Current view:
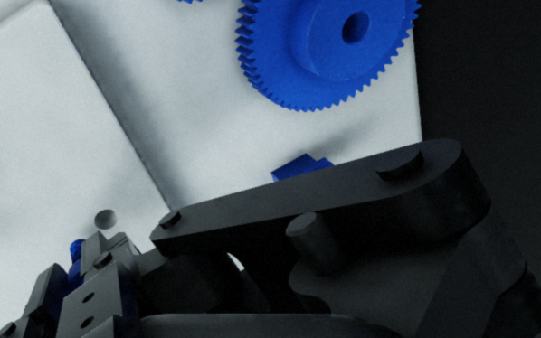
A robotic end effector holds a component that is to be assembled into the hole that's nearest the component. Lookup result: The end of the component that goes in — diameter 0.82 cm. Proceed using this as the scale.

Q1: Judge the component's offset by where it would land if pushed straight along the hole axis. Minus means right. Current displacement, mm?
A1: 12.4 mm
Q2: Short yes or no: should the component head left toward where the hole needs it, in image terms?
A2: No
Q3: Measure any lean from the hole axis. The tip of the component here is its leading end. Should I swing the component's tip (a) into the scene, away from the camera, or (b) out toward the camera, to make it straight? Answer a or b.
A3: b
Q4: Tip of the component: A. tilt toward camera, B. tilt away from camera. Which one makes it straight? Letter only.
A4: A
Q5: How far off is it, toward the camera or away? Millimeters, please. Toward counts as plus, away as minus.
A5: -4.5 mm
